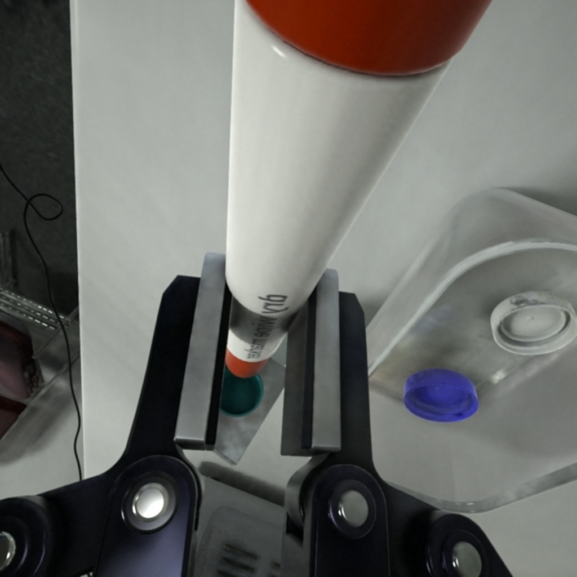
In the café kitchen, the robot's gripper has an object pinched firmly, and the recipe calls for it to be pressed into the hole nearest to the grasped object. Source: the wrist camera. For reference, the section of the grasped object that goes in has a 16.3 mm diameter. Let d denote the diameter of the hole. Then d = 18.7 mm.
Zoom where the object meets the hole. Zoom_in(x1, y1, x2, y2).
zoom_in(170, 260, 360, 450)
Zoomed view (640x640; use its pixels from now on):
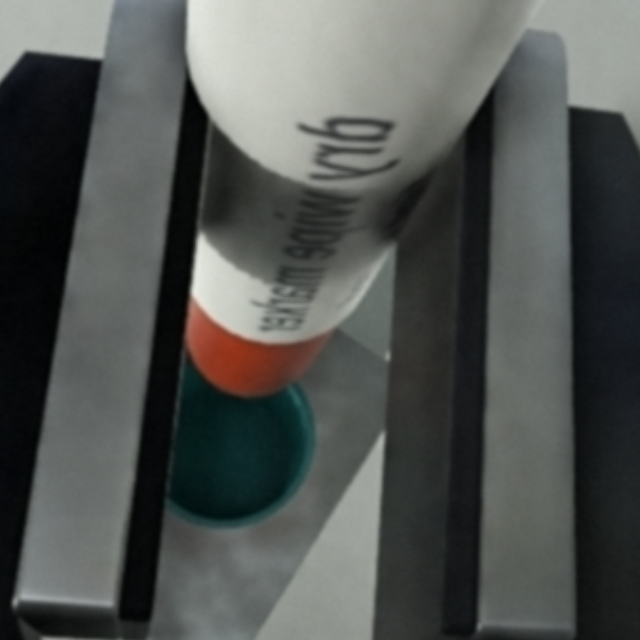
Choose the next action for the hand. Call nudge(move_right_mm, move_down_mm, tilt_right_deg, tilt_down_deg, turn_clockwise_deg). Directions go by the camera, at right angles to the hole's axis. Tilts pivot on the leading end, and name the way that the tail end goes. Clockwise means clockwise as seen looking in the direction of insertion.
nudge(-2.1, 11.5, 1, -3, 0)
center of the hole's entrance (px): [227, 435]
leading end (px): [253, 330]
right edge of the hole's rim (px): [308, 438]
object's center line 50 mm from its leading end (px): [293, 197]
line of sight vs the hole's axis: 11°
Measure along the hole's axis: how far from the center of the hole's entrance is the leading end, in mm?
Hard to tell from nearly end-on: roughly 0 to 16 mm. A look from the side would help.
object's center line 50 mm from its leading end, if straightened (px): [300, 168]
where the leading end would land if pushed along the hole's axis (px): [251, 338]
